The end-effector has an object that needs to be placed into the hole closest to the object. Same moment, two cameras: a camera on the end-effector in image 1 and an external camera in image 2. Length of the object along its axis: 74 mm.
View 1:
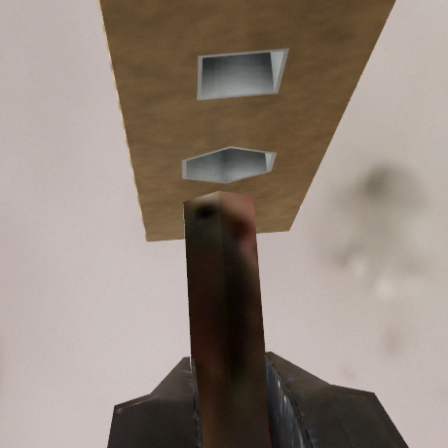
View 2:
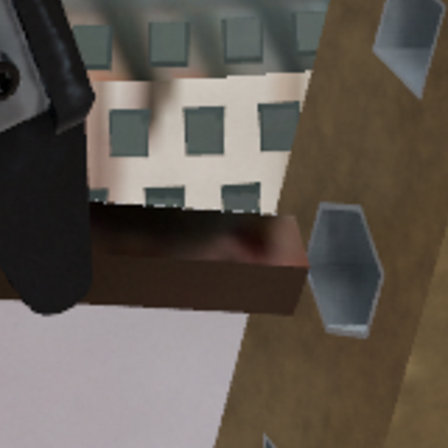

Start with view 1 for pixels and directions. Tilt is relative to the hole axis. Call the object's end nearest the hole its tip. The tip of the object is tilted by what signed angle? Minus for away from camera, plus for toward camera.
-5°
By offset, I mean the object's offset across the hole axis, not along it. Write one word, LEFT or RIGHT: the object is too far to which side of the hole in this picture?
LEFT
